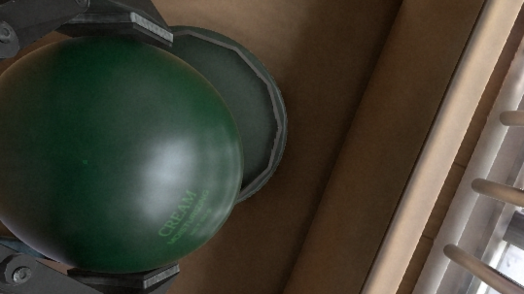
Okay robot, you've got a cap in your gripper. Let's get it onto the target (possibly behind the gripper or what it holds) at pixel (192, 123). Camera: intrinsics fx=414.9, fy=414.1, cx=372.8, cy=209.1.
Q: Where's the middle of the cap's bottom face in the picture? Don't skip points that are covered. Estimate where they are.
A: (124, 159)
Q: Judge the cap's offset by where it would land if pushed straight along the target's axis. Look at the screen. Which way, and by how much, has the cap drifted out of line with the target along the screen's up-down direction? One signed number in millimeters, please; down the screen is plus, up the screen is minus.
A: +10.5 mm
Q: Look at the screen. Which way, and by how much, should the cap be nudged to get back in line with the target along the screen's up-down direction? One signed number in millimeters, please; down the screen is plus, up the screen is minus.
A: -10.5 mm
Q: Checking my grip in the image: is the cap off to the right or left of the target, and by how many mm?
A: Left, 18.5 mm
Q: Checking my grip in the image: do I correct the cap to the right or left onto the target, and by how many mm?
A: Right, 18.5 mm
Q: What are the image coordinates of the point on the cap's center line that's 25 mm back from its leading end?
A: (92, 160)
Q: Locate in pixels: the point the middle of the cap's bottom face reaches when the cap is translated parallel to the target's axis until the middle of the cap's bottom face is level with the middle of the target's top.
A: (143, 151)
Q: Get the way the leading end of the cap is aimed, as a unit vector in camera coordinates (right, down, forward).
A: [-0.23, -0.14, 0.96]
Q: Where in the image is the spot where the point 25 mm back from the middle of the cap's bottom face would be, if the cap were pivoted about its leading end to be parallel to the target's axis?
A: (97, 168)
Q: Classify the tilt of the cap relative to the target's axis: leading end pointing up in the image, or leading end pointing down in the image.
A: down
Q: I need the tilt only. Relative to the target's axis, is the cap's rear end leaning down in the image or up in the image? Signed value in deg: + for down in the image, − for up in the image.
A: -5
